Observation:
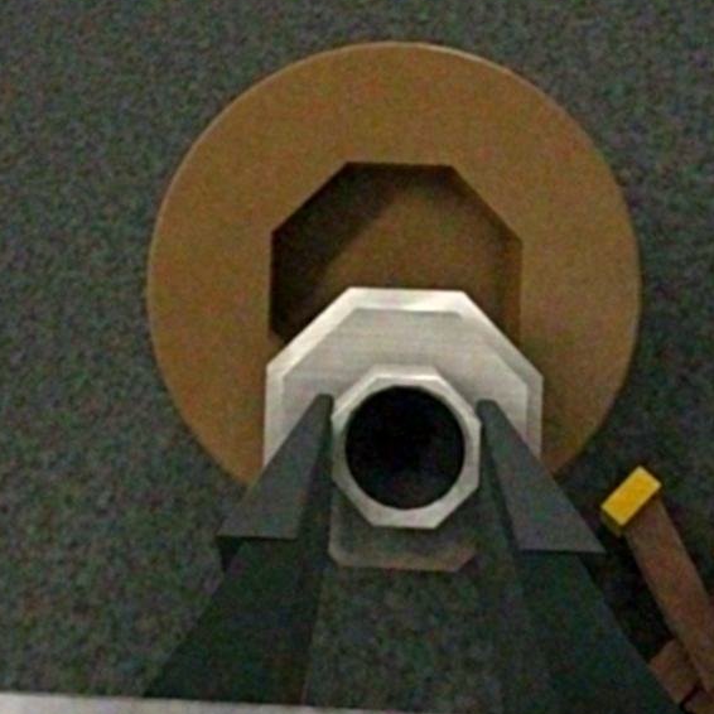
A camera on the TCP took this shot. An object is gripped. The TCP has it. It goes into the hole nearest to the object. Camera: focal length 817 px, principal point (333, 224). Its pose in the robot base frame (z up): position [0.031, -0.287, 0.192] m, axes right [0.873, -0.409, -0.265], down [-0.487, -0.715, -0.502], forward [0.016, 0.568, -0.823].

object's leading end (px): (400, 421)
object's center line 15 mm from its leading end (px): (403, 439)
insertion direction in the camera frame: [-0.01, 0.01, 1.00]
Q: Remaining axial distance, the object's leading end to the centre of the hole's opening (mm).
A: Unclear when looking along the axis: probably 15 to 32 mm. A look from the side would settle it.
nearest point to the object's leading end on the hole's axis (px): (405, 297)
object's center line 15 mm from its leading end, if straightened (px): (409, 443)
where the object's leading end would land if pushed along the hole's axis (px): (390, 397)
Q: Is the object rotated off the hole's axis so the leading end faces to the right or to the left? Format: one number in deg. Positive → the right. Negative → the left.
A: 4
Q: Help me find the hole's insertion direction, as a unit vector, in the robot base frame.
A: [0.00, 0.57, -0.82]
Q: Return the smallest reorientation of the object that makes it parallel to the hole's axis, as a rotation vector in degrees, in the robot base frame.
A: [4, 2, 1]
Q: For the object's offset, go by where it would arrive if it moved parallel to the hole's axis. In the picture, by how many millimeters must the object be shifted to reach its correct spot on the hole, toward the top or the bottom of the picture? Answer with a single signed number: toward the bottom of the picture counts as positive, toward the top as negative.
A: -22 mm
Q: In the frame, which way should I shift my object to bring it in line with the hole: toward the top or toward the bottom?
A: top
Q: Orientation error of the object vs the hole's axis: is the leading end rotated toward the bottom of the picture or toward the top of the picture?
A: down
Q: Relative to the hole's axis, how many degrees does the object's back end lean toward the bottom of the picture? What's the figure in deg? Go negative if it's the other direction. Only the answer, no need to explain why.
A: -2
